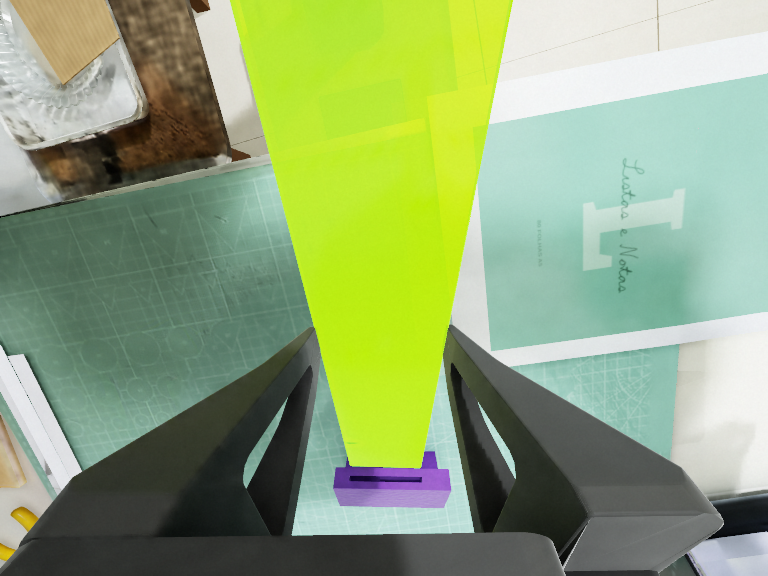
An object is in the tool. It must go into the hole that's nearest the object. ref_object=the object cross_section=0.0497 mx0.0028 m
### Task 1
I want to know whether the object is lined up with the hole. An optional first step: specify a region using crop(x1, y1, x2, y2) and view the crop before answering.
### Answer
crop(300, 290, 530, 520)
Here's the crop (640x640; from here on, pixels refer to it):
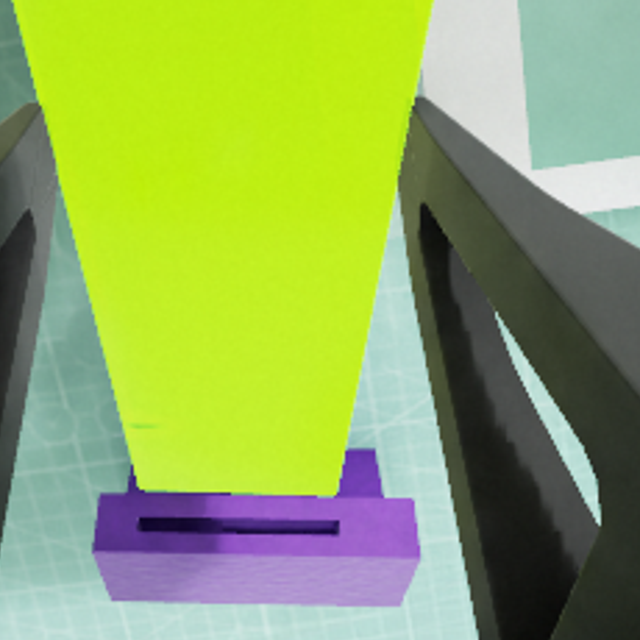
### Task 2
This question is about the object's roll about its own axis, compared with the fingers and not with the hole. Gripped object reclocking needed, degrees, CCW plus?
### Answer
+2.5°
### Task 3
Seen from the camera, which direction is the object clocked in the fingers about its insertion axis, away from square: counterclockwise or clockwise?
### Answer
clockwise
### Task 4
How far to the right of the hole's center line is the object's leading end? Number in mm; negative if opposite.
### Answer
0.0
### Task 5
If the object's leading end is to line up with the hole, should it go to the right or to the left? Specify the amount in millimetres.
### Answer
0.0 mm
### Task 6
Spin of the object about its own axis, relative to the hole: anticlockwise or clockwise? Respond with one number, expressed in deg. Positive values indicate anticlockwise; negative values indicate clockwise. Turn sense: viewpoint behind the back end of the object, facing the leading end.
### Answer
-0.8
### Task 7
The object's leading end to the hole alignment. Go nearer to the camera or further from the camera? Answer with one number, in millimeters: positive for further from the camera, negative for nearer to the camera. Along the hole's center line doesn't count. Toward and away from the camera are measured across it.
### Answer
-7.4
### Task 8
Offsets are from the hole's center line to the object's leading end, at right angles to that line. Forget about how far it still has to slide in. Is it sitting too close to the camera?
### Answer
No
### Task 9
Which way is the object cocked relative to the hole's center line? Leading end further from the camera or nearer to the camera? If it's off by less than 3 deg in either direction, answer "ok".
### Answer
ok
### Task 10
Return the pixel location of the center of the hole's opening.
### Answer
(238, 526)
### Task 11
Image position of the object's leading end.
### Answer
(237, 487)
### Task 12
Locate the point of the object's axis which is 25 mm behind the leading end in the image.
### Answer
(236, 449)
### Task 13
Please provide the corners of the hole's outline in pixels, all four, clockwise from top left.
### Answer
(138, 516), (339, 520), (340, 535), (137, 532)
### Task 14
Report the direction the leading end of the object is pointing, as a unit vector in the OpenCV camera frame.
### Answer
[0.01, 0.74, 0.67]
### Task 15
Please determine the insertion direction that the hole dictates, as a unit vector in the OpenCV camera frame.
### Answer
[0.01, 0.75, 0.66]
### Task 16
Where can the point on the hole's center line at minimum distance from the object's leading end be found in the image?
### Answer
(238, 520)
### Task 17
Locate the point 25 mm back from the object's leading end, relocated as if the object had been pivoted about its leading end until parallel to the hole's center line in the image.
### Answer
(236, 448)
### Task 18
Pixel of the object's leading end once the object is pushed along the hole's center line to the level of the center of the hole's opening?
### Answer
(237, 493)
